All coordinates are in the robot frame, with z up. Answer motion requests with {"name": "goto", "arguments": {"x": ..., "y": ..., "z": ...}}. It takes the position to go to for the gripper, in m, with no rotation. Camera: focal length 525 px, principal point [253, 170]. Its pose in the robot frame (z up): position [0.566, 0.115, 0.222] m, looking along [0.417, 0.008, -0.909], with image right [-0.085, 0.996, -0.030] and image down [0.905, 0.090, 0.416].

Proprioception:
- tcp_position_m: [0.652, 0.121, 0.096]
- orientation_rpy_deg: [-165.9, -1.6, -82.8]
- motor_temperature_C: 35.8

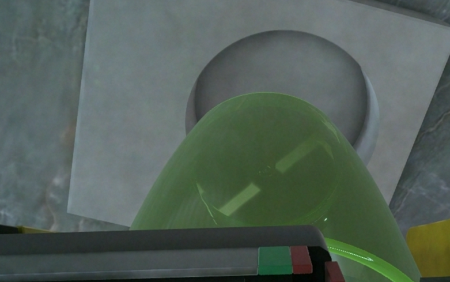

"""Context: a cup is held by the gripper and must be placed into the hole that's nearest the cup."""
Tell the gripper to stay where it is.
{"name": "goto", "arguments": {"x": 0.652, "y": 0.121, "z": 0.096}}
